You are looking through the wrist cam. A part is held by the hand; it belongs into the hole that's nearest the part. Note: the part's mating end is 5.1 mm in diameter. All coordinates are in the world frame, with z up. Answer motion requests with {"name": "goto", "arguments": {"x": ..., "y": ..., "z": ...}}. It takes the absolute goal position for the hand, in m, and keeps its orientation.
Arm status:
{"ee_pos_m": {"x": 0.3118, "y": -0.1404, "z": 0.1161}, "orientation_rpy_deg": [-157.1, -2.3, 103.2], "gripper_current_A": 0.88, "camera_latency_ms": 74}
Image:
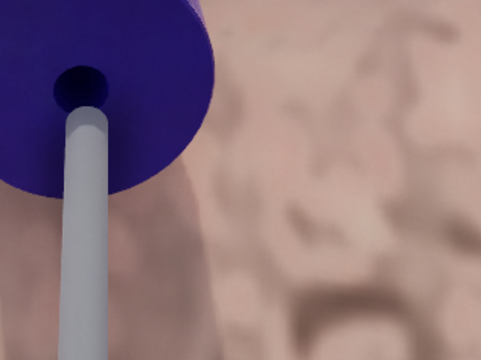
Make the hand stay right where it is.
{"name": "goto", "arguments": {"x": 0.3118, "y": -0.1404, "z": 0.1161}}
